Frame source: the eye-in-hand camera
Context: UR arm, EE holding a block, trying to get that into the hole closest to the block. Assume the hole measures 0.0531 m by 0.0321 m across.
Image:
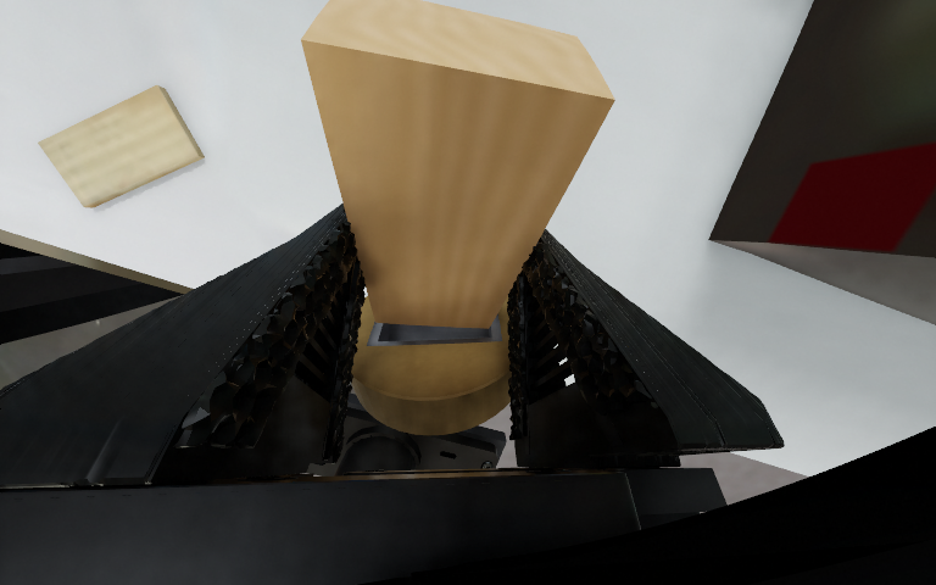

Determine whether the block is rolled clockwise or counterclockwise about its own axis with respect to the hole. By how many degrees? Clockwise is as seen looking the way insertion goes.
1° counterclockwise
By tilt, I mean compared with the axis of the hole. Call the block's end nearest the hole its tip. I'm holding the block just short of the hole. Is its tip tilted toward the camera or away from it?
Away from the camera.
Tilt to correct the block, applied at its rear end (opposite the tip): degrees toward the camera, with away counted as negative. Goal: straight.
-25°
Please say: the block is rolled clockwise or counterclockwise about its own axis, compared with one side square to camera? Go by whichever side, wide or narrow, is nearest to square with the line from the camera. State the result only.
Counterclockwise
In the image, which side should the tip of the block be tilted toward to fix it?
Right
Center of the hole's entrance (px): (437, 317)
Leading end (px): (435, 297)
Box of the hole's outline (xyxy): [377, 297, 492, 341]
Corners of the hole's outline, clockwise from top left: (391, 300), (486, 297), (492, 337), (377, 341)
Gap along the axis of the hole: 12.3 mm
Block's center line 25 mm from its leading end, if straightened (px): (430, 250)
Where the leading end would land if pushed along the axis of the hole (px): (437, 317)
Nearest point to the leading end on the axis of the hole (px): (435, 297)
